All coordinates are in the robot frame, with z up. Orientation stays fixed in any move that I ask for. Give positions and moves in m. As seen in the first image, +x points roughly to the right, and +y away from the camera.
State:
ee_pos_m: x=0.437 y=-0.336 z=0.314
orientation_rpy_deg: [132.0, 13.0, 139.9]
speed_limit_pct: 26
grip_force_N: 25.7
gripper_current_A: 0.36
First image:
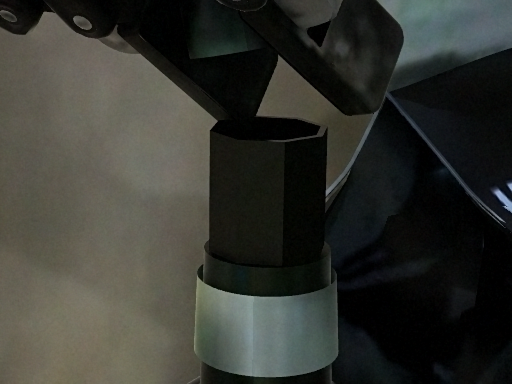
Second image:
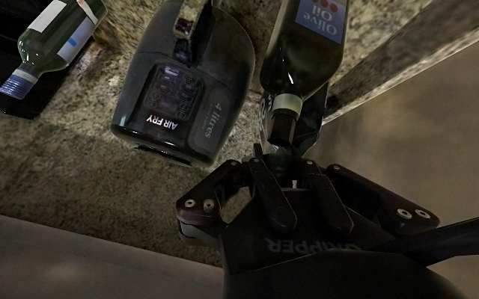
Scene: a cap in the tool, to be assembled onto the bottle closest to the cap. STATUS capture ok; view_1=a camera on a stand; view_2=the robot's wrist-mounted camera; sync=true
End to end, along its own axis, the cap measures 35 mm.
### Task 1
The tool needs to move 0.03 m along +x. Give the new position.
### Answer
x=0.467 y=-0.336 z=0.314
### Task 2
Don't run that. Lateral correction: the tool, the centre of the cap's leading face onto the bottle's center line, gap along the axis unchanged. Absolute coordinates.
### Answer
x=0.438 y=-0.333 z=0.314
